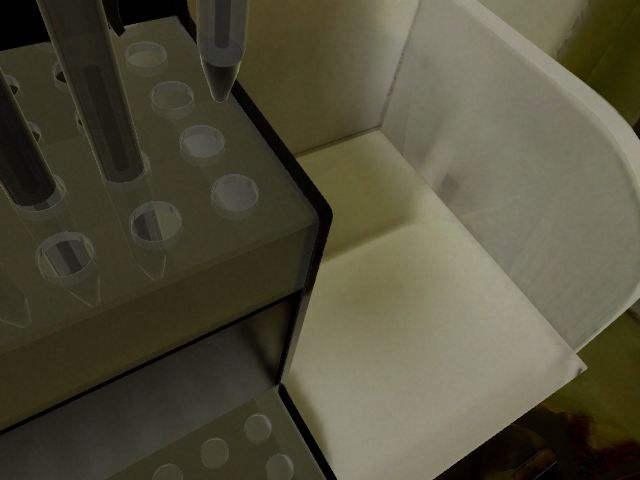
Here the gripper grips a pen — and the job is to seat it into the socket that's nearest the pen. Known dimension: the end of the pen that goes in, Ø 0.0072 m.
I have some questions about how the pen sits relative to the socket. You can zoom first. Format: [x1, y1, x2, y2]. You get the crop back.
[50, 0, 300, 250]
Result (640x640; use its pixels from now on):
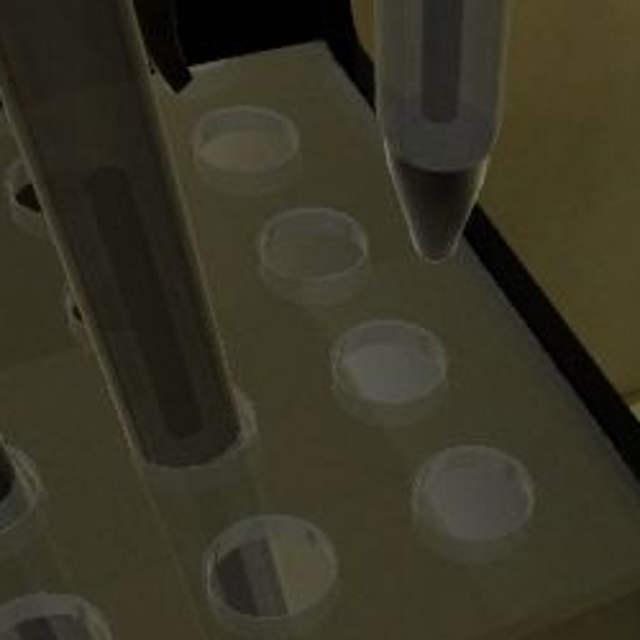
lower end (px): (434, 253)
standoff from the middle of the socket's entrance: 13.5 mm
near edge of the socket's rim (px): (389, 399)
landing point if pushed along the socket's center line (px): (435, 355)
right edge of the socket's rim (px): (442, 361)
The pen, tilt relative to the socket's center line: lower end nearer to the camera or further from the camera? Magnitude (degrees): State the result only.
further, 7°
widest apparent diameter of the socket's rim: 109 px
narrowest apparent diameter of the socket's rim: 75 px
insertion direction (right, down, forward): [-0.14, 0.57, 0.81]
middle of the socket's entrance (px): (388, 361)
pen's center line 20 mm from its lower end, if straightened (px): (431, 65)
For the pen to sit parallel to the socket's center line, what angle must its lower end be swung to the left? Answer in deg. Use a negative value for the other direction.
-2
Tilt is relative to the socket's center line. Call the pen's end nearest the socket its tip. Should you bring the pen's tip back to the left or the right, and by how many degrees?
The right, 2°
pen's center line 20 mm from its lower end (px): (440, 83)
